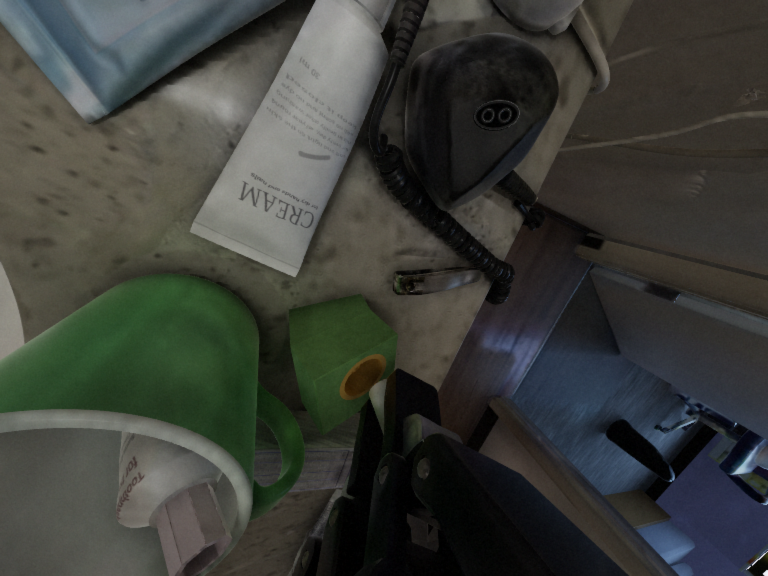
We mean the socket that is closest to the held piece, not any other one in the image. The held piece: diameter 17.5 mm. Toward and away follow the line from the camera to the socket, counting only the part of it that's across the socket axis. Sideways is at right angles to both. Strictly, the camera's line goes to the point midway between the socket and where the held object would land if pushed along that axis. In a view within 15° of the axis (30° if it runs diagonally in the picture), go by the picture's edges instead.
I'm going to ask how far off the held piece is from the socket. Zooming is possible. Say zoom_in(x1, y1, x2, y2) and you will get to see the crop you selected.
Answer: zoom_in(330, 330, 430, 430)
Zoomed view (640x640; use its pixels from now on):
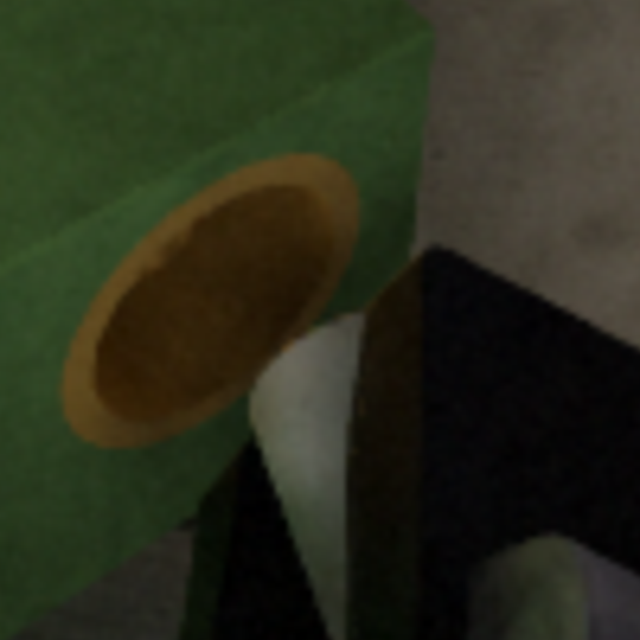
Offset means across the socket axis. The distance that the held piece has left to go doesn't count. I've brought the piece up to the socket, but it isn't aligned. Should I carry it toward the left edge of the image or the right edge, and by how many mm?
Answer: The left edge, 4.6 mm
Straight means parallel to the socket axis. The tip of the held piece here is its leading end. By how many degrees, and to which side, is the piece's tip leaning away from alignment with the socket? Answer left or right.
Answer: 22 degrees, right
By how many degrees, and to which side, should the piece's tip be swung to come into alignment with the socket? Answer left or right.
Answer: 22 degrees, left
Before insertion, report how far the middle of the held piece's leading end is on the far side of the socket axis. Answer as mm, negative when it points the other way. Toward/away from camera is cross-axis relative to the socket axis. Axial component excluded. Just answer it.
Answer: 3.6
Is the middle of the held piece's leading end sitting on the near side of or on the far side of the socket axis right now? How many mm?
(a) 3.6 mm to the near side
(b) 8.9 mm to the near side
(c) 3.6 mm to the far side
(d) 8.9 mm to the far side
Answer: c
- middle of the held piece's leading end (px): [365, 369]
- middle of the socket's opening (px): [218, 303]
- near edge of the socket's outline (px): [164, 245]
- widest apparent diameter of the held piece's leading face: 249 px
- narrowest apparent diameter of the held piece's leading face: 120 px
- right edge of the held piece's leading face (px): [479, 315]
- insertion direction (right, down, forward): [-0.62, -0.48, 0.62]
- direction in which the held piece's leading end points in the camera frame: [-0.29, -0.64, 0.71]
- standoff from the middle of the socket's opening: 9.7 mm
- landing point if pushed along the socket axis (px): [282, 276]
